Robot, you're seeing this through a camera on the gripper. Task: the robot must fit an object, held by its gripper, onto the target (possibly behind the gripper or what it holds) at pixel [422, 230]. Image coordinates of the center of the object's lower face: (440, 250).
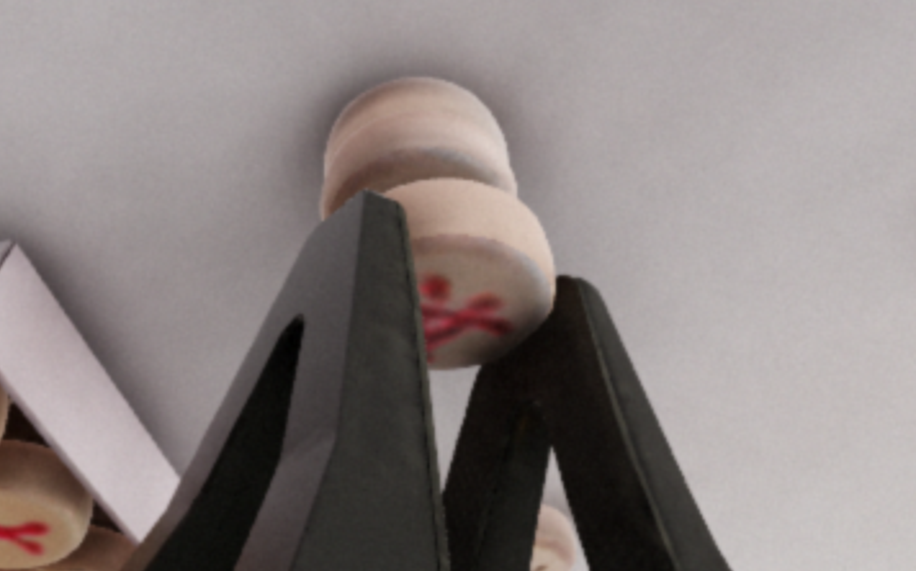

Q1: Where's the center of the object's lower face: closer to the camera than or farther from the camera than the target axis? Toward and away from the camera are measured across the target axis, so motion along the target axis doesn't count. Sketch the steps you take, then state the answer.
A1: Leading end at (440, 250), target at (422, 230)
Gap along the axis ≈ 6.7 mm
Pushed straight on, it lands at (435, 217)
Its miss has a component of 10.9 px closer to the camera
Scale that way ≈ 5.96 px/mm
Offset = 10.9 / 5.96 = 1.8 mm
So: Closer
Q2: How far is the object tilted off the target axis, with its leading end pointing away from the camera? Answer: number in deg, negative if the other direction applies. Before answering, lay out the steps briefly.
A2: If it were straight, the object would be seen about 40° from end-on
It's seen about 47° from end-on
Its rear end leans 47 - 40 = 7° farther from the camera, so its leading end points closer to the camera
So: -7
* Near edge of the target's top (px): (410, 148)
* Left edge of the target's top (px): (325, 243)
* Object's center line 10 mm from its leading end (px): (445, 312)
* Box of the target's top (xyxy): [325, 148, 517, 300]
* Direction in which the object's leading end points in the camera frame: [-0.06, -0.74, 0.67]
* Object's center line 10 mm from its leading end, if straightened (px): (448, 305)
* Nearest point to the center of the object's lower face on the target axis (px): (426, 263)
